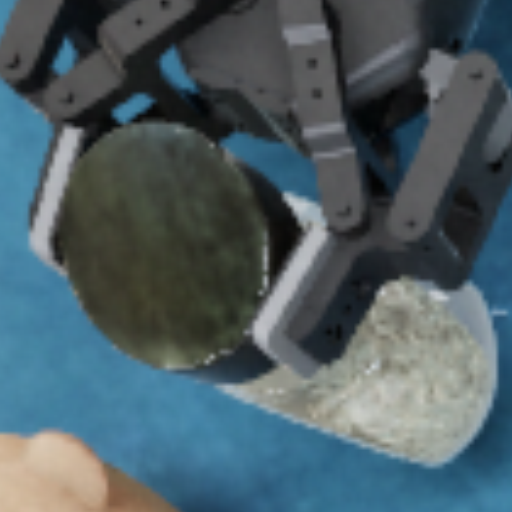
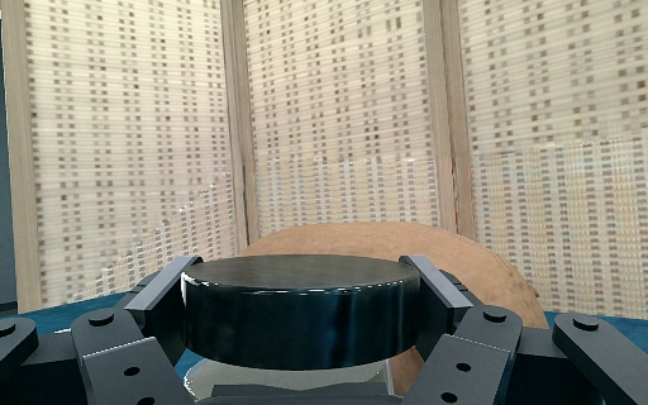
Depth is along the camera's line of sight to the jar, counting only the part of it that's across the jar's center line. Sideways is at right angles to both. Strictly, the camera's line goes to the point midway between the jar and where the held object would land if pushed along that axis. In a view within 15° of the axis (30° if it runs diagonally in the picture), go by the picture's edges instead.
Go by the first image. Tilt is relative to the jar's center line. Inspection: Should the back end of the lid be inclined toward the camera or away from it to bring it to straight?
The back end should be inclined 5° toward the camera.
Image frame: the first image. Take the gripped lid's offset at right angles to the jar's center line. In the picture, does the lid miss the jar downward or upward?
It misses upward in the picture.
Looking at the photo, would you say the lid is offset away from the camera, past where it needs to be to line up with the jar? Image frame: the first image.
Yes
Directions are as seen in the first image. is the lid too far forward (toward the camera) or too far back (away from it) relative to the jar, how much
too far back, 4.8 mm
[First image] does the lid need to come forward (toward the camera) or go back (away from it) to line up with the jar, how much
forward, 4.8 mm
